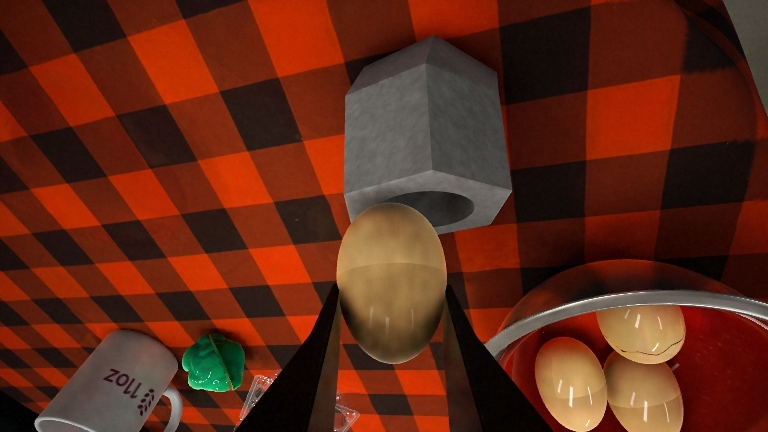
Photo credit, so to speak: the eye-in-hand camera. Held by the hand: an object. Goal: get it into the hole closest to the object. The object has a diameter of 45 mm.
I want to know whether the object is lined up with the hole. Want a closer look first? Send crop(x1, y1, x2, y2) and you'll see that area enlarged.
crop(250, 140, 520, 410)
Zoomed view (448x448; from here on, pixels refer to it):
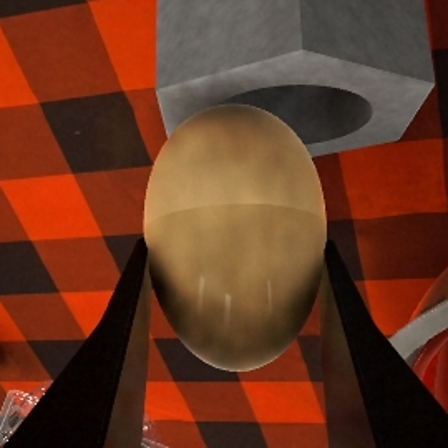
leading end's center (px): [231, 109]
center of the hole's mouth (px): [289, 118]
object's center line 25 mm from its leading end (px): [234, 201]
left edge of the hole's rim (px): [207, 122]
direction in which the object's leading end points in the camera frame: [-0.03, -0.94, 0.35]
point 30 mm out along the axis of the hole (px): [295, 224]
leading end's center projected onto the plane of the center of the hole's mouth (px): [230, 103]
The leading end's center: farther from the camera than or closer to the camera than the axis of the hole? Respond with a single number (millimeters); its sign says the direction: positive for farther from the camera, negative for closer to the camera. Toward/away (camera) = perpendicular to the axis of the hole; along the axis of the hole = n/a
-12.8
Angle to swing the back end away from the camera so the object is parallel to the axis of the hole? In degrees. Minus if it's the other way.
-0.6
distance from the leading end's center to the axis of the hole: 20.2 mm
